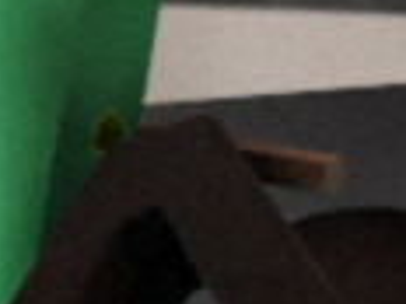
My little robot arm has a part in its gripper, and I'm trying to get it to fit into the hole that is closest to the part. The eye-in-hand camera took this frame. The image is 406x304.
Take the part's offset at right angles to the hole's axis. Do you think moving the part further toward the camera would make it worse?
Yes
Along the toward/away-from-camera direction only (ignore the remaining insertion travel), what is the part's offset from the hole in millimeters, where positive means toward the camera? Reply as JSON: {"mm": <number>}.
{"mm": 4.0}
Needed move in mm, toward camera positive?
-4.0 mm
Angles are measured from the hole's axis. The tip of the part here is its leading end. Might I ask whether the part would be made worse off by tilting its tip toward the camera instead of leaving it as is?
No
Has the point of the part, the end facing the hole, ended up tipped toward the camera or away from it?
Away from it
